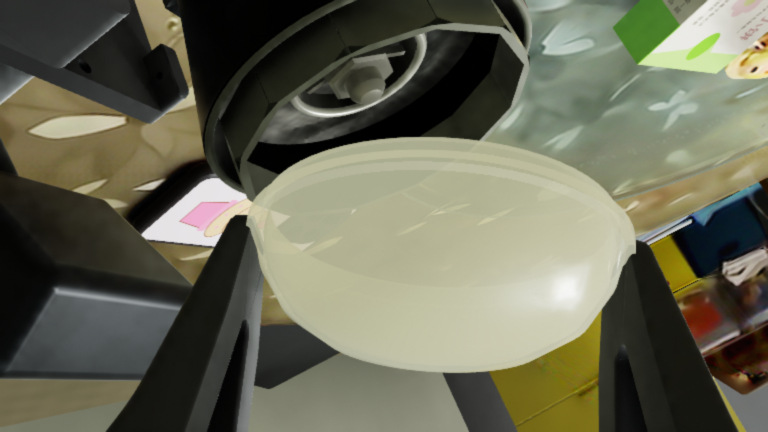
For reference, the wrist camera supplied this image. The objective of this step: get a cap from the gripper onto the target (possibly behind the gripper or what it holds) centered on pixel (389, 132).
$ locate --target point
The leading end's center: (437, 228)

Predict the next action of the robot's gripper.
Swing the cap's rear end 26 degrees right and 8 degrees away from the camera, pivoting on its leading end. Then slide it straight on.
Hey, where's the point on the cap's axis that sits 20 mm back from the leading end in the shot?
(431, 354)
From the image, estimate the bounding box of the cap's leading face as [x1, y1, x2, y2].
[263, 136, 620, 289]
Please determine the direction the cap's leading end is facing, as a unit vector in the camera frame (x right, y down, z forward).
[0.08, -0.90, 0.43]
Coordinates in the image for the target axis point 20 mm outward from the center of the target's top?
(440, 236)
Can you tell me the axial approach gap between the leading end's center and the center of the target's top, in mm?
18.7 mm
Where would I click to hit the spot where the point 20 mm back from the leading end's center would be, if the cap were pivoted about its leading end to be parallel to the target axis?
(495, 344)
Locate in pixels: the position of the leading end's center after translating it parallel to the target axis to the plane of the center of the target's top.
(390, 131)
